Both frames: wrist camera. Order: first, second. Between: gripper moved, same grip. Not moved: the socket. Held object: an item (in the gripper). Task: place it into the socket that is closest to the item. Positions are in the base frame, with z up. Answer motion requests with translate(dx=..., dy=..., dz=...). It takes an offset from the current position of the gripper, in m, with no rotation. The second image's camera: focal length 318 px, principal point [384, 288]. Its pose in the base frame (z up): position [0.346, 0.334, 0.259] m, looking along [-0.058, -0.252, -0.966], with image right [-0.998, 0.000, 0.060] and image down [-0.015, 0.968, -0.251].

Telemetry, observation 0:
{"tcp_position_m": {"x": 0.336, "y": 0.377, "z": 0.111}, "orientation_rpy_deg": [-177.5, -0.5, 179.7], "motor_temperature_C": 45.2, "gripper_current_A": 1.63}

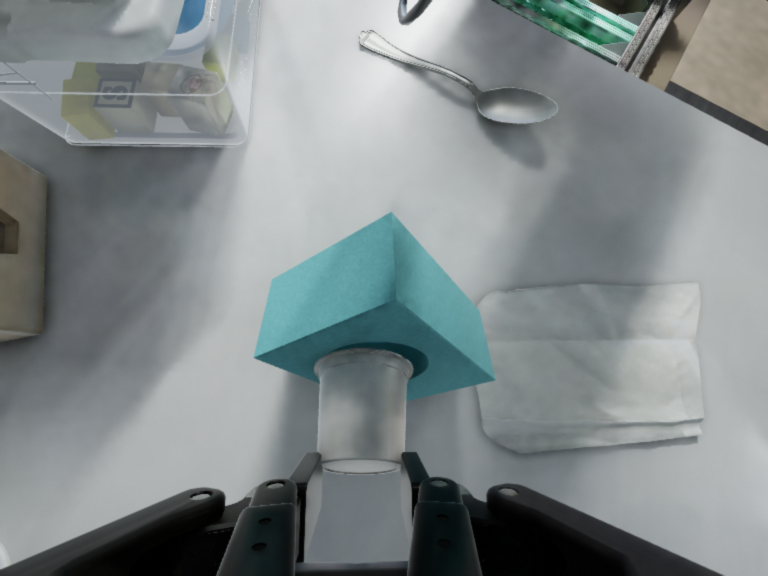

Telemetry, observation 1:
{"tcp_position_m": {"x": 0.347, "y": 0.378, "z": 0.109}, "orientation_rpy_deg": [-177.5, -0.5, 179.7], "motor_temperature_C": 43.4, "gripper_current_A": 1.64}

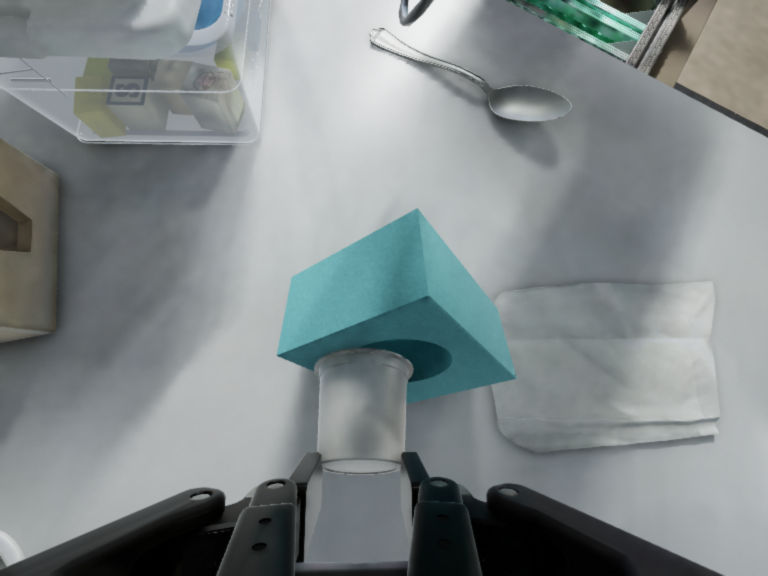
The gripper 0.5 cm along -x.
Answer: translate(dx=-0.005, dy=0.000, dz=0.000)

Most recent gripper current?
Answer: 1.64 A

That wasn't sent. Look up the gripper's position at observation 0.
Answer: {"x": 0.336, "y": 0.377, "z": 0.111}
